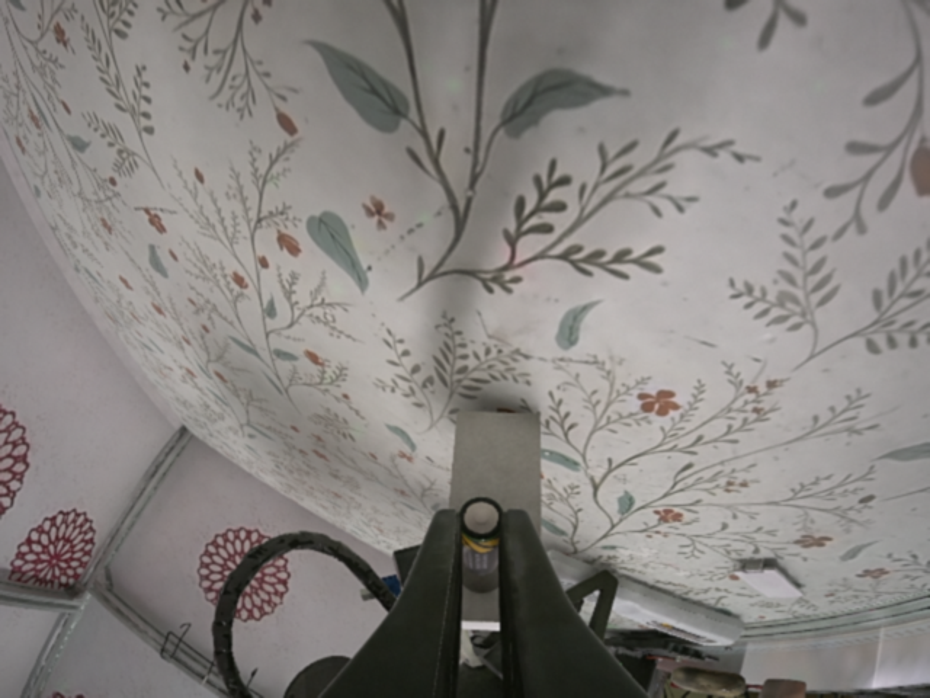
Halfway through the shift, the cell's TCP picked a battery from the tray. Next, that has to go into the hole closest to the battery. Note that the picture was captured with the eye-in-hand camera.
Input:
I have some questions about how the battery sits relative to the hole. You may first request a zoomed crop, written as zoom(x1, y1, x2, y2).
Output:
zoom(390, 480, 540, 630)
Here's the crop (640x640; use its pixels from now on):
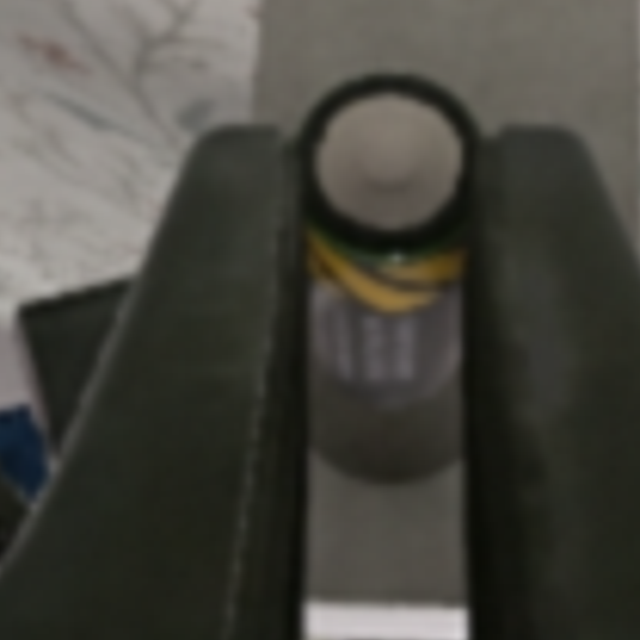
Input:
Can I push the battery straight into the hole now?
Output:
Yes. It's lined up and straight, so guide it straight in.
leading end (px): [389, 340]
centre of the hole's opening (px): [391, 384]
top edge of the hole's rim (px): [389, 286]
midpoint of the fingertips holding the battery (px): [388, 224]
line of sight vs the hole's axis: 11°
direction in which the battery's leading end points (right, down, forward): [0.03, 0.62, 0.78]
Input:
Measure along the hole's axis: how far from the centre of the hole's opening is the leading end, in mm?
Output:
Unclear when looking along the axis: probably 1 to 18 mm. A look from the side would settle it.
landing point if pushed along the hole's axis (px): [389, 364]
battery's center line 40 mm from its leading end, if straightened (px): [389, 185]
